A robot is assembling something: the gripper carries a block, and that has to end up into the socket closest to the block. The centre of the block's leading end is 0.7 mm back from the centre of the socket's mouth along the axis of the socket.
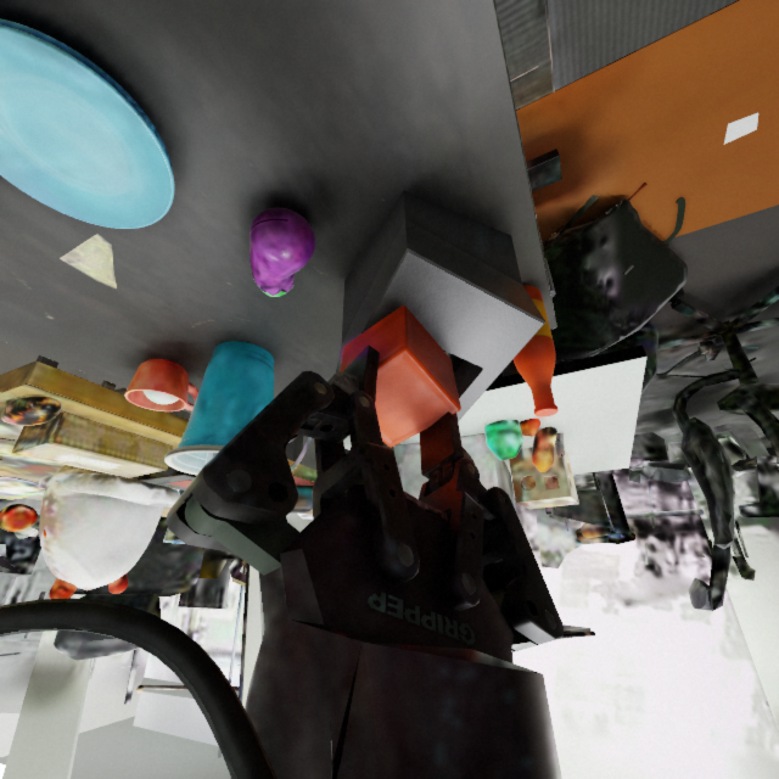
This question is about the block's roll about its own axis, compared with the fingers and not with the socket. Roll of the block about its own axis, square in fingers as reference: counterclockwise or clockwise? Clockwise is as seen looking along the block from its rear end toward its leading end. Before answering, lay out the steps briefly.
Across its leading end, its midline runs from (368,372) to (429,332)
Square in the fingers, that would run from (373,376) to (423,327)
So it's rolled about 12° clockwise
=> clockwise

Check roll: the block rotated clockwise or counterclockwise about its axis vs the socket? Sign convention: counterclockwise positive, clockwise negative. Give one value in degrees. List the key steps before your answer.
Across its leading end, its midline runs from (368,372) to (429,332)
Matched to the socket, that would run from (380,380) to (416,322)
So it's rolled about 24° clockwise
=> -24

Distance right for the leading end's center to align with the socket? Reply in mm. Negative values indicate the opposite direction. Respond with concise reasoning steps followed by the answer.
Leading end at (397,353), socket at (430,381)
Gap along the axis ≈ 0.7 mm
Pushed straight in, it lands at (397,352)
Its miss has a component of 31.1 px left
Scale that way ≈ 1.65 px/mm
Offset = 31.1 / 1.65 = 18.8 mm
=> 18.8

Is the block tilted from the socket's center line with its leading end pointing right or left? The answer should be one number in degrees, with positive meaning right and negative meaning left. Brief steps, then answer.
Leading end at (397,353)
30 mm back along its center line: (397,384)
If it were straight, that would be at (397,384)
The difference has a component of 0.6 px left
At about 1.89 px/mm, that's 0.6 / 1.89 = 0.3 mm
Its rear end leans asin(0.3 / 30) = 1° that way, so its leading end points right
=> 1

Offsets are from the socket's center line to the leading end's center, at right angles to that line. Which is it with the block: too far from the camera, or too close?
Too close to the camera, 23.2 mm.

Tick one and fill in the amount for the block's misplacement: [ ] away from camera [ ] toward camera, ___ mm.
Toward camera, 23.2 mm

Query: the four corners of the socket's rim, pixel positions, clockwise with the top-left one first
(416,337), (484,368), (442,417), (380,392)

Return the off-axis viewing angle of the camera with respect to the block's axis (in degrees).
33

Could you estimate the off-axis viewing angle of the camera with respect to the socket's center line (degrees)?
38

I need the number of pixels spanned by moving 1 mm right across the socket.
1.6

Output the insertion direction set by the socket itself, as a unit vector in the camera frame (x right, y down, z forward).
[0.01, -0.63, 0.77]

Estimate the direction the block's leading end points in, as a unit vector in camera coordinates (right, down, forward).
[0.02, -0.63, 0.78]
